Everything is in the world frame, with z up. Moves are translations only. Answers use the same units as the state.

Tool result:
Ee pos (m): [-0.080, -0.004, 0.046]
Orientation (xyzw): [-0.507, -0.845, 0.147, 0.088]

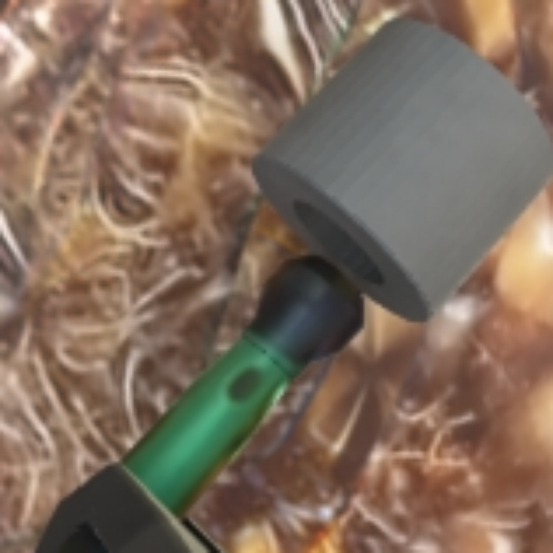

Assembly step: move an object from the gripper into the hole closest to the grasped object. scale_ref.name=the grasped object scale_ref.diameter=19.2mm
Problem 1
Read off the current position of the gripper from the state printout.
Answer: [-0.080, -0.004, 0.046]
